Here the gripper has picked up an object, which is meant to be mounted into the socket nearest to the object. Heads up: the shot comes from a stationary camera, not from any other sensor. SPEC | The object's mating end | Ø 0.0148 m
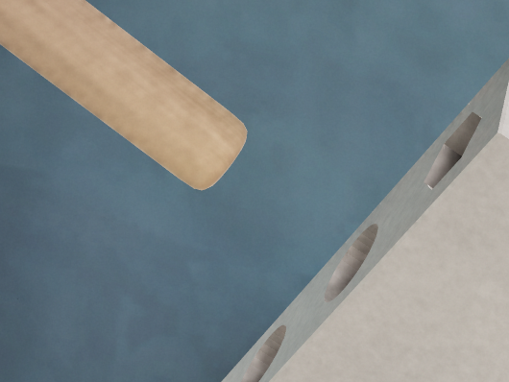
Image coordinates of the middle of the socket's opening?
(350, 262)
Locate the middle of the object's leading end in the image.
(227, 162)
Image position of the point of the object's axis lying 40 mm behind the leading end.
(41, 21)
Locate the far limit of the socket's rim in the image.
(342, 257)
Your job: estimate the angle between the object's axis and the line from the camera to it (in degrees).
82°
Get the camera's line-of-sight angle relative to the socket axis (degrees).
78°
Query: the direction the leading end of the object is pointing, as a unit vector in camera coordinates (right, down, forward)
[0.78, 0.57, 0.25]
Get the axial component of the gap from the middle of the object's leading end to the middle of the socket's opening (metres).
0.0297 m
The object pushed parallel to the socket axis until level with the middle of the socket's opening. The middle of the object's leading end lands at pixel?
(364, 253)
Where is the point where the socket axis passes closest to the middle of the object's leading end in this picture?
(215, 174)
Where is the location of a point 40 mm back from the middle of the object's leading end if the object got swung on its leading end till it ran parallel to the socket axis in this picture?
(33, 34)
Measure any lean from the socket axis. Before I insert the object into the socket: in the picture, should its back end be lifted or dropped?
Dropped
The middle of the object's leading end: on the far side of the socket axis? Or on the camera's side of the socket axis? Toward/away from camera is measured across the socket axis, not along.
Camera's side
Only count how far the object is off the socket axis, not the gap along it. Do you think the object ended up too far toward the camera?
Yes
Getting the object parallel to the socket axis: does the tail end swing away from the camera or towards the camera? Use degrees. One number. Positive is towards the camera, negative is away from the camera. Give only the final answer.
-1
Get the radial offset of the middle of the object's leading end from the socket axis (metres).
0.0061 m
